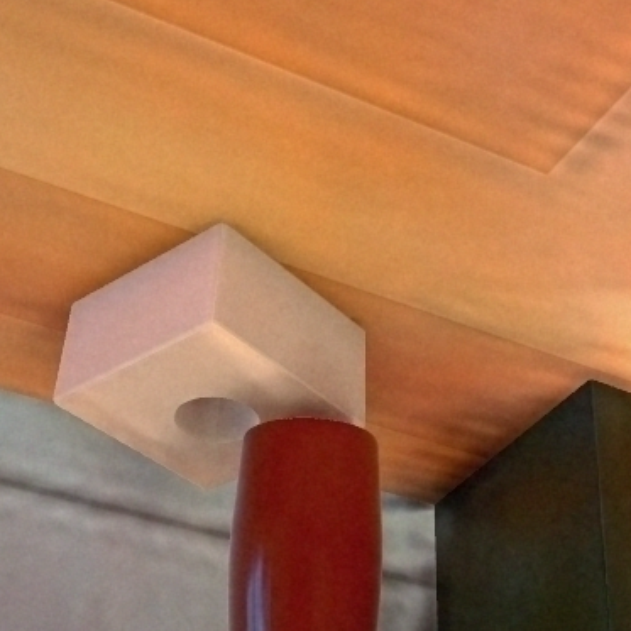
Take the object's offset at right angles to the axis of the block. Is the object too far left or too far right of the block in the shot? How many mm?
Right, 13.2 mm

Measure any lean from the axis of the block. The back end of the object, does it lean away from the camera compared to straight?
Yes

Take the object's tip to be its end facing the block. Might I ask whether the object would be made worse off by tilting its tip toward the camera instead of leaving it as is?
Yes

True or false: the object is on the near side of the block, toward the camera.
True
